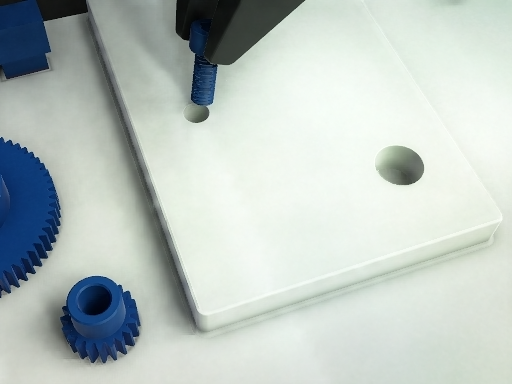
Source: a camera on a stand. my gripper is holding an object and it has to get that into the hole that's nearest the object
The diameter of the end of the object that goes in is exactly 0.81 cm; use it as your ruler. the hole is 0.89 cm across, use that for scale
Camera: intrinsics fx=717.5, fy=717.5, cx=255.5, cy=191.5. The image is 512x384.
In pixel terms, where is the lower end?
(201, 100)

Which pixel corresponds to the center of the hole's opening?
(196, 112)

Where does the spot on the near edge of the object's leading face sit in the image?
(202, 106)

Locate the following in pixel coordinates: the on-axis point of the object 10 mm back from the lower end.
(204, 75)

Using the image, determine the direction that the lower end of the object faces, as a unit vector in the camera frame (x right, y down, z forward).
[-0.14, 0.77, 0.62]

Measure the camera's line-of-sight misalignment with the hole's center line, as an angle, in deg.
40.5

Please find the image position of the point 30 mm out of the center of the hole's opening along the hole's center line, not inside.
(194, 51)

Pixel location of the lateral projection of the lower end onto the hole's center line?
(196, 108)

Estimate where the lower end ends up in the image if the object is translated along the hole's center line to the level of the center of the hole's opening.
(202, 104)

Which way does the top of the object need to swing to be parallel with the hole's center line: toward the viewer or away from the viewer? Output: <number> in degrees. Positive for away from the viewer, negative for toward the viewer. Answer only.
-16.4

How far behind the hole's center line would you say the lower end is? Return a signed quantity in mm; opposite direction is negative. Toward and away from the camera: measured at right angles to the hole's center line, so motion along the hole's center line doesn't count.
+3.6

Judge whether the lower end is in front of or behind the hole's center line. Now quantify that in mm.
3.6 mm behind

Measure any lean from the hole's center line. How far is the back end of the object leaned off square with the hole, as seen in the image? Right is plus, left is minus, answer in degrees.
6.7°
